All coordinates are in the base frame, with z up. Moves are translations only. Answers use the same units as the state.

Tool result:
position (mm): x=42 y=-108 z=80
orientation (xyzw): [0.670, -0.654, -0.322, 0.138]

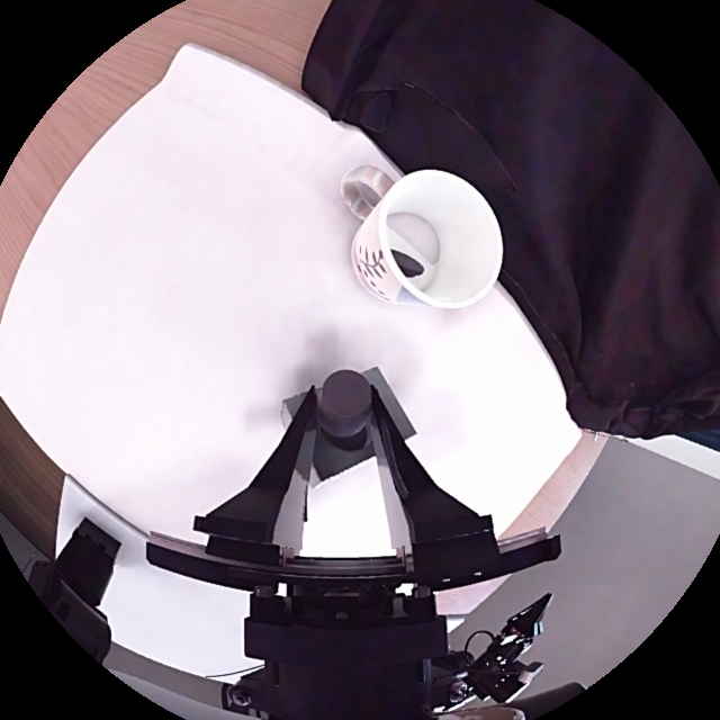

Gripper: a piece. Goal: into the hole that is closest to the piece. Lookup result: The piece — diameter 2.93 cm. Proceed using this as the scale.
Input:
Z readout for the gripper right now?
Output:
80
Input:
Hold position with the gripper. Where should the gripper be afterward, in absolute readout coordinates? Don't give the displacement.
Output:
x=42 y=-108 z=80
